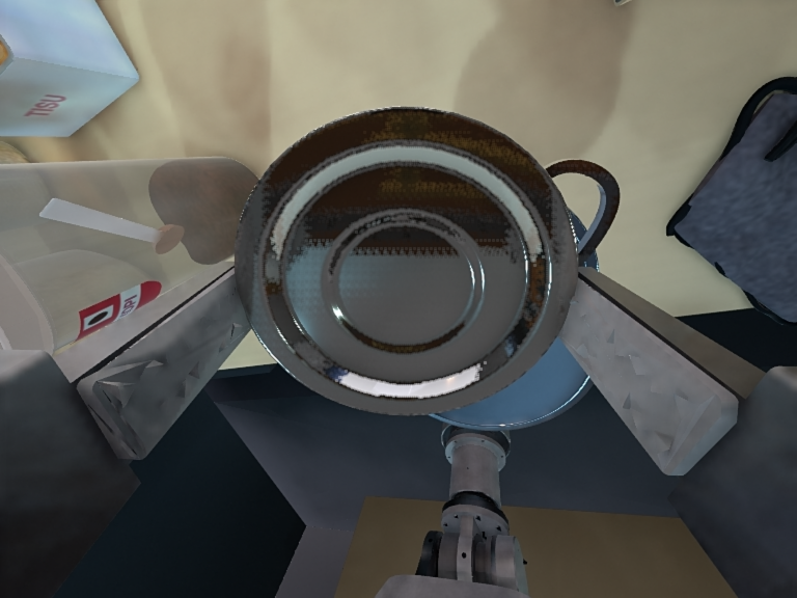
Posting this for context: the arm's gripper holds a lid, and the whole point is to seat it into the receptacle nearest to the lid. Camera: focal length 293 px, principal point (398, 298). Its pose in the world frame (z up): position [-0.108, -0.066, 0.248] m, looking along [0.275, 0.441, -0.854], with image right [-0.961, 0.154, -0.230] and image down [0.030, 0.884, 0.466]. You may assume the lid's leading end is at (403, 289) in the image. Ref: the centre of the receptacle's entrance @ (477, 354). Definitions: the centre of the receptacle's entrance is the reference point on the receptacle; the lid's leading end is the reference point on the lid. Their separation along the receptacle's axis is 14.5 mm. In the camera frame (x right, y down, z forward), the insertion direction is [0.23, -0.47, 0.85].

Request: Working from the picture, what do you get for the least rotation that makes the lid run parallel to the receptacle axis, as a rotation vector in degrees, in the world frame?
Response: [3, 11, 0]
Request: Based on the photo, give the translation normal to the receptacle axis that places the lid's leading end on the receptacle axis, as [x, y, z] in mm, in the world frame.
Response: [-16.4, 31.1, 0.0]
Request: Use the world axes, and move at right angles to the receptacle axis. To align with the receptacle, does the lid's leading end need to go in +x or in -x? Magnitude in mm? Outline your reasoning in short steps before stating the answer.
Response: Move right ≈ 22.8 mm, along [-0.98, 0.22, 0.00]
Move away from the camera ≈ 26.8 mm, along [0.22, 0.98, 0.00]
x: 22.8 × -0.98 + 26.8 × 0.22 = -16.4 mm
=> -x, 16.4 mm
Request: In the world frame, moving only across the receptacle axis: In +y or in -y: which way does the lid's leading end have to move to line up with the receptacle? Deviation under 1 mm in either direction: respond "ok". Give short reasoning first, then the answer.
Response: Move right ≈ 22.8 mm, along [-0.98, 0.22, 0.00]
Move away from the camera ≈ 26.8 mm, along [0.22, 0.98, 0.00]
y: 22.8 × 0.22 + 26.8 × 0.98 = 31.3 mm
=> +y
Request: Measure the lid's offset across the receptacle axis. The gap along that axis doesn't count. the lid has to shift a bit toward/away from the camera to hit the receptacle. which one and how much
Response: away, 26.8 mm
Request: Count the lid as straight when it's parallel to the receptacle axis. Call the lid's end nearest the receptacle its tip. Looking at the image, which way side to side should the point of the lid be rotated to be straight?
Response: Right
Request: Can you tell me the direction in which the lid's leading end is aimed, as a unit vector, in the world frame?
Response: [0.19, -0.05, -0.98]
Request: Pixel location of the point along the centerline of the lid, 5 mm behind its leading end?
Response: (403, 299)
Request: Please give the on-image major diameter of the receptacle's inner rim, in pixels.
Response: 213 px
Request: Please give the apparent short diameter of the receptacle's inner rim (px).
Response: 165 px
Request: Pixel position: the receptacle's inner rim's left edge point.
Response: (379, 335)
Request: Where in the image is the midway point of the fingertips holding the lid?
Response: (403, 295)
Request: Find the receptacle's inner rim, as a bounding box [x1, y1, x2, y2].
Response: [379, 259, 592, 424]
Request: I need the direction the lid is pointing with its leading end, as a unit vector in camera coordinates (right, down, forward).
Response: [0.03, -0.49, 0.87]
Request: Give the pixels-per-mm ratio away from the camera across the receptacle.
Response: 2.5
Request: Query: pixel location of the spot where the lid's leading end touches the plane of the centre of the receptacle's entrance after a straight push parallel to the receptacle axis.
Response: (414, 266)
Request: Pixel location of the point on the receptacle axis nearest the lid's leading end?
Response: (477, 388)
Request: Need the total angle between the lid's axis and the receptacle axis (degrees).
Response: 12°
